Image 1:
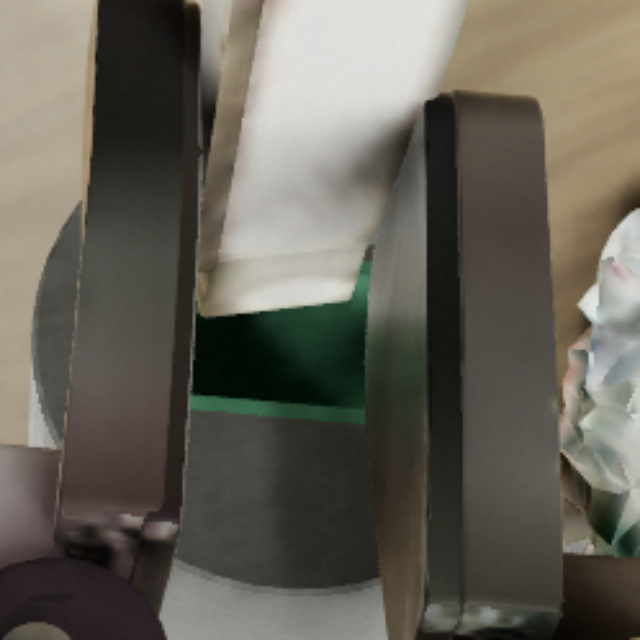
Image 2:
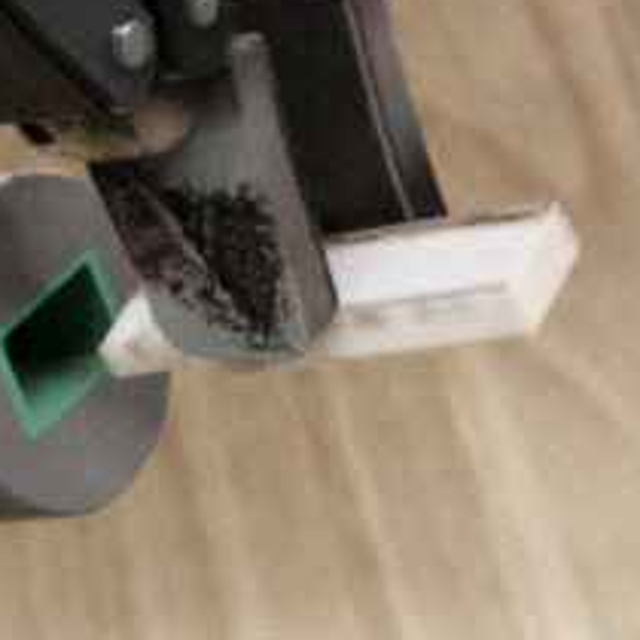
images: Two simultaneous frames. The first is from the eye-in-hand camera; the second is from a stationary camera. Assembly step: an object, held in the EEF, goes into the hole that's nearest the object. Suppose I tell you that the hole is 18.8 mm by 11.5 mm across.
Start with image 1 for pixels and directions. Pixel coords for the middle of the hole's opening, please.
(296, 336)
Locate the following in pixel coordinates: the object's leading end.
(271, 283)
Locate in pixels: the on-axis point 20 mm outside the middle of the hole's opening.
(327, 230)
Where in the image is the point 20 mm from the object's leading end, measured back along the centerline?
(298, 168)
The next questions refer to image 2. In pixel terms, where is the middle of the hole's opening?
(61, 342)
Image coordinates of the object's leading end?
(126, 331)
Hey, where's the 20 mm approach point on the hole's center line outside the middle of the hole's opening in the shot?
(194, 324)
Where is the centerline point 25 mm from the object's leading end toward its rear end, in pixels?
(298, 306)
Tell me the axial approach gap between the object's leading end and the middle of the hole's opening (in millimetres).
8 mm
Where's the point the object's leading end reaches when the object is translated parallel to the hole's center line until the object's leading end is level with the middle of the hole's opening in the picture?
(77, 338)
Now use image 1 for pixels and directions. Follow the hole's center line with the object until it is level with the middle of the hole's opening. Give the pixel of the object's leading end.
(261, 320)
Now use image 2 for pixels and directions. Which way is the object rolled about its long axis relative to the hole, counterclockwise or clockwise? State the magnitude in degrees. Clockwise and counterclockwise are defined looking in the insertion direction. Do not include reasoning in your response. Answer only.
counterclockwise, 14.7 degrees
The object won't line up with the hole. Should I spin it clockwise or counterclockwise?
Spin it 14.7° clockwise.
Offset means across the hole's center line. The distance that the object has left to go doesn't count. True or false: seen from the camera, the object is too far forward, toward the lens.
False
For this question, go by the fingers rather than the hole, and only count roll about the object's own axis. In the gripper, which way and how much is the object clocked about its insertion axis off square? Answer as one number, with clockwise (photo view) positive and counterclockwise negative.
-12.3°
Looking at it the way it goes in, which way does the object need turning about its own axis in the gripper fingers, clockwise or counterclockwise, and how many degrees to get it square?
12.3° clockwise
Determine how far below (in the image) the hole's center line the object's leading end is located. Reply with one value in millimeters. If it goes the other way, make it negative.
0
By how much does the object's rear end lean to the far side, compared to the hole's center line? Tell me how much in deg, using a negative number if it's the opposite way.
0.3
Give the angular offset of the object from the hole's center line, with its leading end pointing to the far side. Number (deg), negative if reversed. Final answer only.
-0.3
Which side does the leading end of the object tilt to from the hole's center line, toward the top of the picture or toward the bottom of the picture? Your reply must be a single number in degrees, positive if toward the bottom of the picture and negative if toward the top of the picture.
0.7
